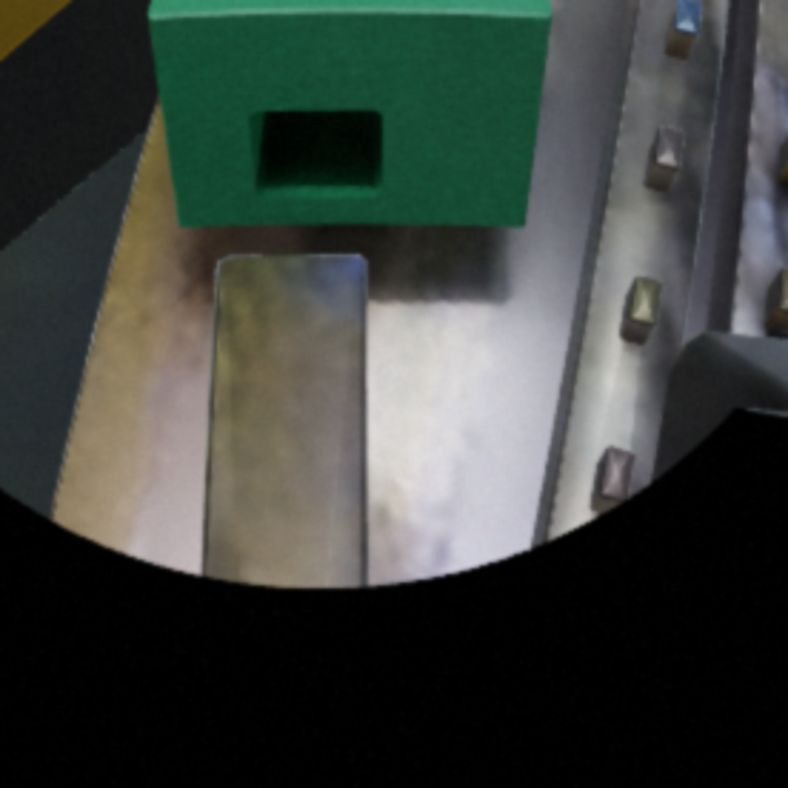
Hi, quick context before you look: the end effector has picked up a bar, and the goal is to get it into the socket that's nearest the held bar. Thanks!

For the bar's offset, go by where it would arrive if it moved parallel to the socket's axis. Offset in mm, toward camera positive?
5 mm
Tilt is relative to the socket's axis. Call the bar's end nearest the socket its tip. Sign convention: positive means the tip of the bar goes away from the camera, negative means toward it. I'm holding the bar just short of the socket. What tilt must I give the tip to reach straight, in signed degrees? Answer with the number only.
11
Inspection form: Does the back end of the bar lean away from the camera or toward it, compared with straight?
The back end leans 11° away from the camera.
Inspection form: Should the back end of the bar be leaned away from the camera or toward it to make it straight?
The back end should be leaned 11° toward the camera.
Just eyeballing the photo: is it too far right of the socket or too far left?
It's too far left.
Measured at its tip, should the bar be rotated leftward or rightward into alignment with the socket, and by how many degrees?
Rightward, 2°
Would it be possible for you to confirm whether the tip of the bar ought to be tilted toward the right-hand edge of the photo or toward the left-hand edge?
It ought to be tilted toward the right-hand edge.
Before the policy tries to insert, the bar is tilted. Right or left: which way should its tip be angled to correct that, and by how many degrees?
Right, 2 degrees
